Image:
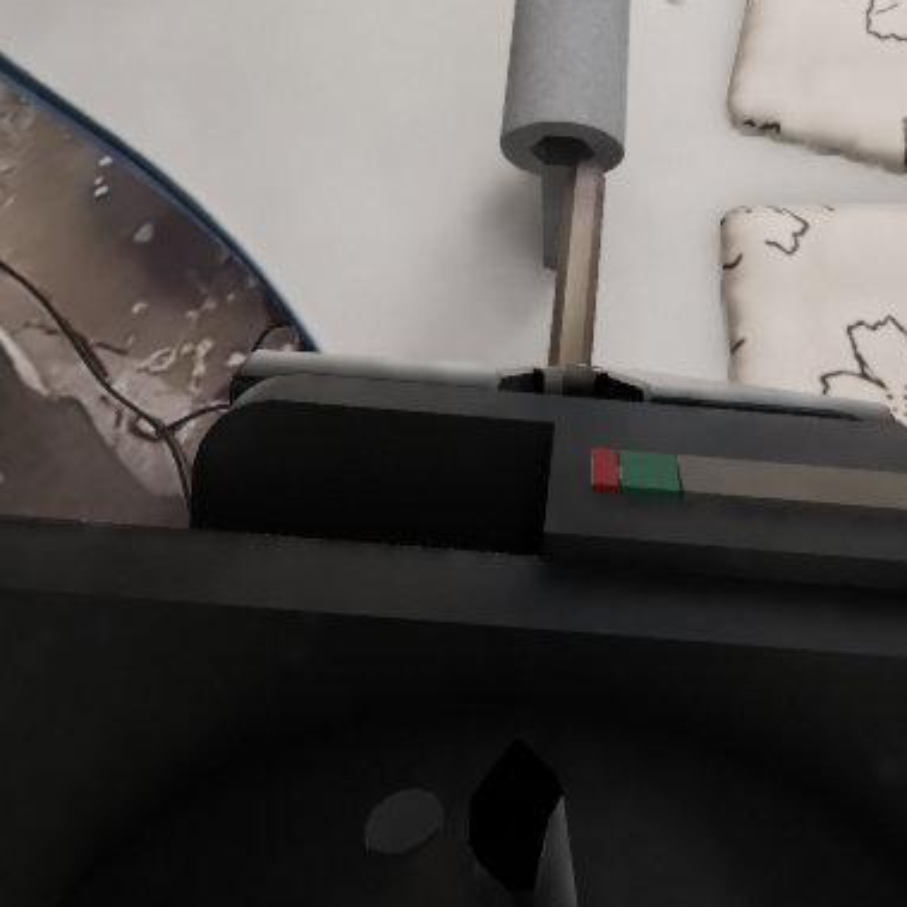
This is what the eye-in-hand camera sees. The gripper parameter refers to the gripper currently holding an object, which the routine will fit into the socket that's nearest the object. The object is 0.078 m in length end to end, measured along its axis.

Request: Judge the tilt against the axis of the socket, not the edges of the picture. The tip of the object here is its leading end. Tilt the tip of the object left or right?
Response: Left
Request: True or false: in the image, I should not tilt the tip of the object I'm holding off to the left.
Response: False
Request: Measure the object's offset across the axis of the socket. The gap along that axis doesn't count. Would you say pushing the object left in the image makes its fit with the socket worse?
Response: No
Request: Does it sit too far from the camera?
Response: Yes.
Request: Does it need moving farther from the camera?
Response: No.
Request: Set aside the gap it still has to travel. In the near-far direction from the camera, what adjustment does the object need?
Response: Move it nearer the camera.
